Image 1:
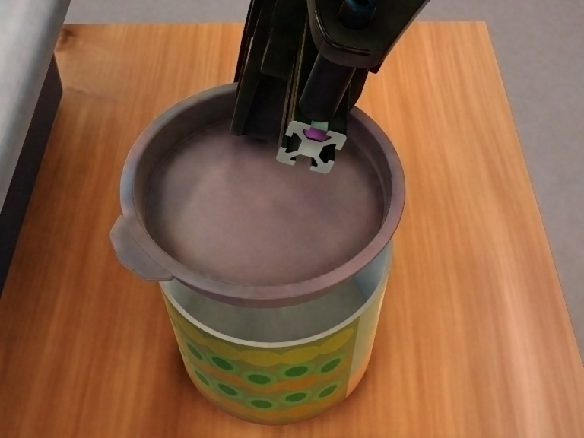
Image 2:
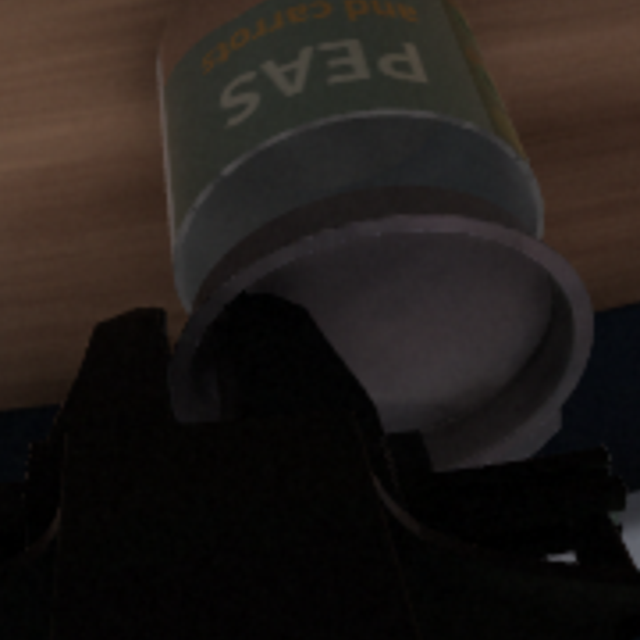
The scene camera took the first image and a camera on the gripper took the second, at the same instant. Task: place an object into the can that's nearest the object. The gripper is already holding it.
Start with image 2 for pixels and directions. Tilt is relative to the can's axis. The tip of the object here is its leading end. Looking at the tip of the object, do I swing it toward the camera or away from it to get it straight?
Toward
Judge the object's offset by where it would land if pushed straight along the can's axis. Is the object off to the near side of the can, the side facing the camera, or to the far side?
far
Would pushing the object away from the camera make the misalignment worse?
Yes
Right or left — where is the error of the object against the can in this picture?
Left
